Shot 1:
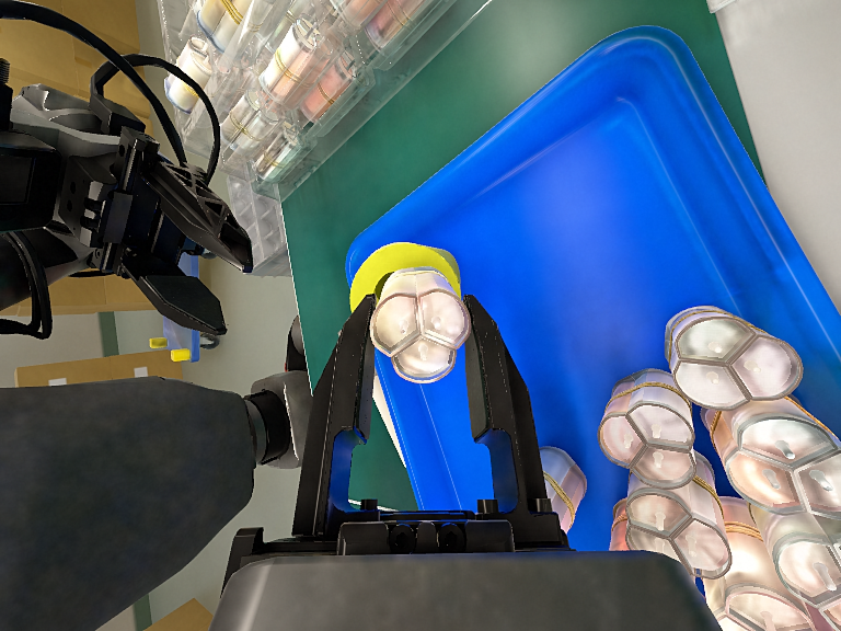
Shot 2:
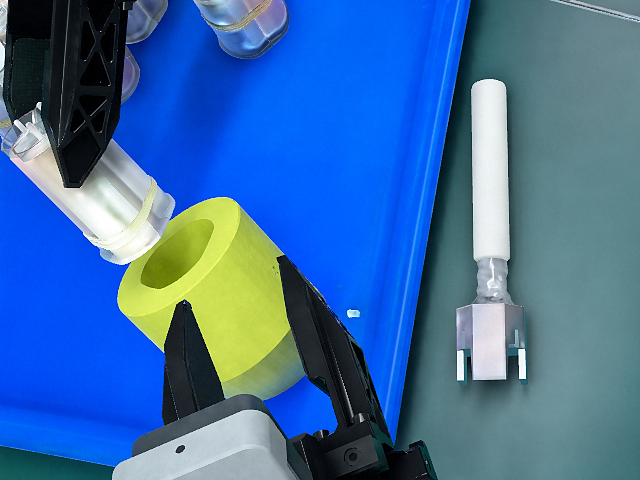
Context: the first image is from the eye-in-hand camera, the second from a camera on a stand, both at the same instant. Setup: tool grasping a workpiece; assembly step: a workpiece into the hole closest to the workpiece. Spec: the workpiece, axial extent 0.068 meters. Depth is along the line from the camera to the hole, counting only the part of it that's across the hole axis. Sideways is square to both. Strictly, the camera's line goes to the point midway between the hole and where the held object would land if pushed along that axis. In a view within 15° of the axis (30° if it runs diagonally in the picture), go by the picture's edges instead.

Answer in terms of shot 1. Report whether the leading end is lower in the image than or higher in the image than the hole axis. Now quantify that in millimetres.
3.7 mm higher
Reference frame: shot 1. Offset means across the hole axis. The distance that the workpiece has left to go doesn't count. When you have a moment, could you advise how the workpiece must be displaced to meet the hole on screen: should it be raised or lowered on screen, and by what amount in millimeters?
Lowered, 3.7 mm
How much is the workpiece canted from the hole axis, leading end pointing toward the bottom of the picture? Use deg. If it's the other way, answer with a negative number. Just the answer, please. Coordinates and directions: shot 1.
1
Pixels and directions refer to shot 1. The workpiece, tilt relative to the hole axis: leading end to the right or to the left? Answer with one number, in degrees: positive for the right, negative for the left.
4
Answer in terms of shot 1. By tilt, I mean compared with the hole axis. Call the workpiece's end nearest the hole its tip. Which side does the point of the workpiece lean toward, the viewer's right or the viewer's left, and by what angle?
The viewer's right, 4°
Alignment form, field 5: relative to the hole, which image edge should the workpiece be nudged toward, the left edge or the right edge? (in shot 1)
Left edge
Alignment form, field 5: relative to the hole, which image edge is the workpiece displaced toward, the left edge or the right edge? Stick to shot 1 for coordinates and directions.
Right edge
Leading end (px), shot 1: [417, 300]
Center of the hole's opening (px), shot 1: [406, 300]
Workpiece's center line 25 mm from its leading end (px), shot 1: [418, 310]
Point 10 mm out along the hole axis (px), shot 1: [407, 304]
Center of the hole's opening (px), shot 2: [177, 254]
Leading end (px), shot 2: [138, 230]
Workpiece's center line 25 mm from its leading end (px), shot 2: [99, 190]
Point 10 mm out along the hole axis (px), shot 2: [161, 238]
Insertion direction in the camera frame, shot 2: [0.59, 0.66, 0.46]
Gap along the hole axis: 17.7 mm
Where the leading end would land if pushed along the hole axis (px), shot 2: [166, 258]
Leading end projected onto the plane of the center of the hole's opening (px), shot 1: [414, 294]
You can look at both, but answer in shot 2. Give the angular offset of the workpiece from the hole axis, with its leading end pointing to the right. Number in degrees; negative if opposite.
0
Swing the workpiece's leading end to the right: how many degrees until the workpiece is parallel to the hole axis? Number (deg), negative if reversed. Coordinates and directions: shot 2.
0
